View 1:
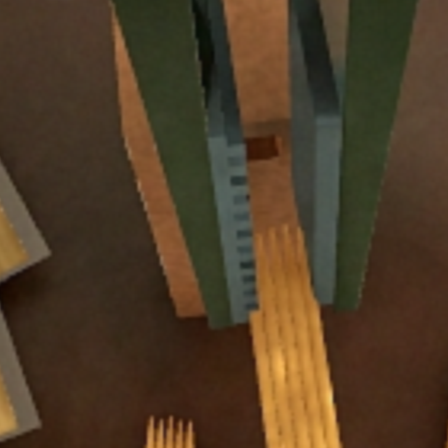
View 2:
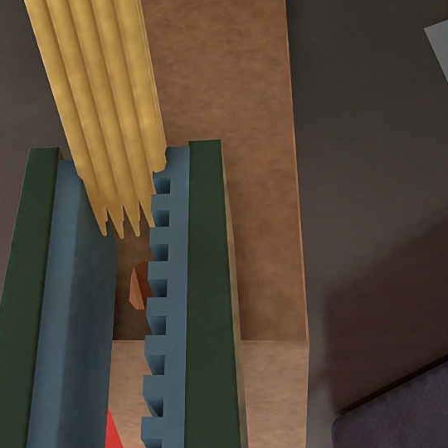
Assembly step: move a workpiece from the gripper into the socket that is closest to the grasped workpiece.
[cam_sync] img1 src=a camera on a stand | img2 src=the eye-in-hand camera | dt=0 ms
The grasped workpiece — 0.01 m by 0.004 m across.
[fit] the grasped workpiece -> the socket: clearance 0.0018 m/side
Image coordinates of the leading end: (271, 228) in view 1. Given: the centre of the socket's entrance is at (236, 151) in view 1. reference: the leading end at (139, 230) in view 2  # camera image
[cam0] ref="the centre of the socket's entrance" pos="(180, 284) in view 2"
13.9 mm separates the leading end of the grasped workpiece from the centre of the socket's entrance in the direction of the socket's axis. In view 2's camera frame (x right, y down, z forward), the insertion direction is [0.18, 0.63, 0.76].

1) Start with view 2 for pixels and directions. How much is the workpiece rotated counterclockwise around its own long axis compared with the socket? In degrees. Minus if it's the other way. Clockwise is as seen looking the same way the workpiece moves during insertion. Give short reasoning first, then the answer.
Across its leading end, its midline runs from (104, 232) to (174, 229)
Matched to the socket, that would run from (104, 231) to (174, 229)
So it's rolled about 1° counterclockwise
Final answer: 1

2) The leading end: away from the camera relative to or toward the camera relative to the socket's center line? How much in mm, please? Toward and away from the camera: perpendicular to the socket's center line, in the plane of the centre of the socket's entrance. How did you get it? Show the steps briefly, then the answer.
View 2: leading end at (139, 230), socket at (180, 284)
View 1: leading end at (271, 228), socket at (236, 151)
Let g be the gap along the axis, d the offset away from view 2's camera, and s the offset to the right in view 2
s ≈ -3.8 mm
In view 2 it looks 7.3 mm out along the axis: 0.54 g + 0.84 d + 0.03 s = 7.3
In view 1 it looks 11.9 mm out along the axis: 0.88 g + 0.46 d + 0.09 s = 11.9
Solving: g = 14.0 mm, d = -0.2 mm
Final answer: 0.2 mm toward

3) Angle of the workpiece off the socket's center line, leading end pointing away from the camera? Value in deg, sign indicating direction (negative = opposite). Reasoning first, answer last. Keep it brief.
If it were straight, the workpiece would be seen about 37° from end-on
It's seen about 37° from end-on
Its back end leans 37 - 37 = 0°
Final answer: 0

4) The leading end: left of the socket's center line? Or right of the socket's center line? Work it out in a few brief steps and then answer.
Leading end at (139, 230), socket at (180, 284)
Gap along the axis ≈ 13.9 mm
Pushed straight in, it lands at (152, 290)
Its miss has a component of 28.6 px left
Scale that way ≈ 7.44 px/mm
Offset = 28.6 / 7.44 = 3.8 mm
Final answer: left
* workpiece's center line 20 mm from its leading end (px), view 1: (289, 354)
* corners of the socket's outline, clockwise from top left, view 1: (190, 145), (279, 134), (280, 157), (194, 168)
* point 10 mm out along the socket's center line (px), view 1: (243, 210)
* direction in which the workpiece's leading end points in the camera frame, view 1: [-0.13, -0.94, 0.33]
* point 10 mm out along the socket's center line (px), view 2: (173, 242)
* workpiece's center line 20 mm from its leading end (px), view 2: (112, 120)
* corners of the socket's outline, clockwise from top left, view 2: (132, 261), (231, 260), (232, 309), (128, 309)
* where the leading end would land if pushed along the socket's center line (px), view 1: (260, 146)
